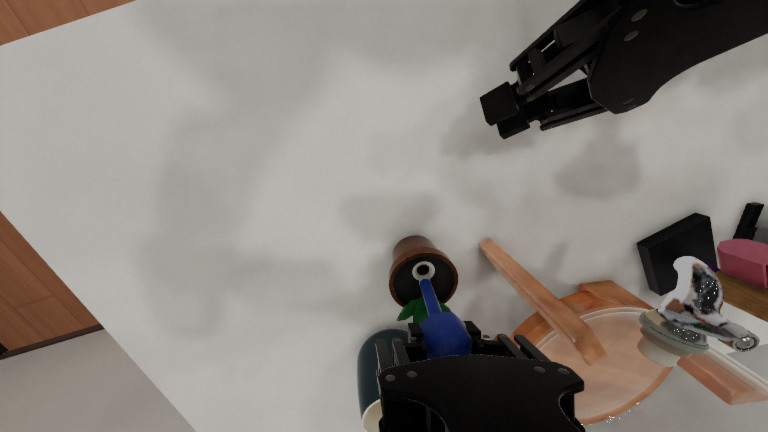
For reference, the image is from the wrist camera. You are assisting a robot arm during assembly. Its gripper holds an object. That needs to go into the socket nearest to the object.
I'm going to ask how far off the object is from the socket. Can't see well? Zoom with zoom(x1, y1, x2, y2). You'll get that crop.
zoom(370, 260, 470, 360)
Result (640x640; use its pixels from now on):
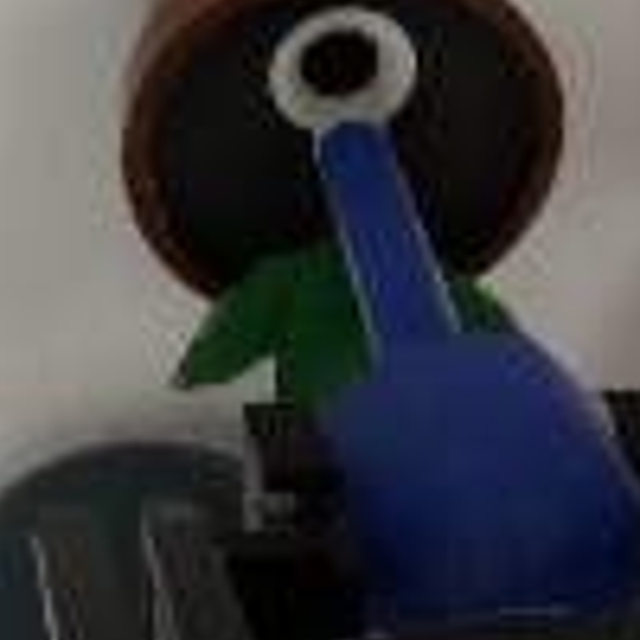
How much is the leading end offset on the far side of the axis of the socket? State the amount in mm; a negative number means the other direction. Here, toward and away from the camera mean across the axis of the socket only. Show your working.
Leading end at (343, 123), socket at (343, 73)
Gap along the axis ≈ 3.1 mm
Pushed straight in, it lands at (339, 111)
Its miss has a component of 35.1 px further from the camera
Scale that way ≈ 5.6 px/mm
Offset = 35.1 / 5.6 = 6.3 mm
Final answer: 6.3
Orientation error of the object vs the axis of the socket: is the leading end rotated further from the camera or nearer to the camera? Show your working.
Leading end at (343, 123)
50 mm back along its center line: (422, 354)
If it were straight, that would be at (428, 365)
The difference has a component of 12.1 px nearer to the camera
At about 6.49 px/mm, that's 12.1 / 6.49 = 1.9 mm
Its back end leans asin(1.9 / 50) = 2° that way, so its leading end points further from the camera
Final answer: further
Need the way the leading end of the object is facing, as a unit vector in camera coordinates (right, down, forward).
[-0.04, -0.32, 0.95]
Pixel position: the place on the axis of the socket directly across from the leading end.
(347, 84)
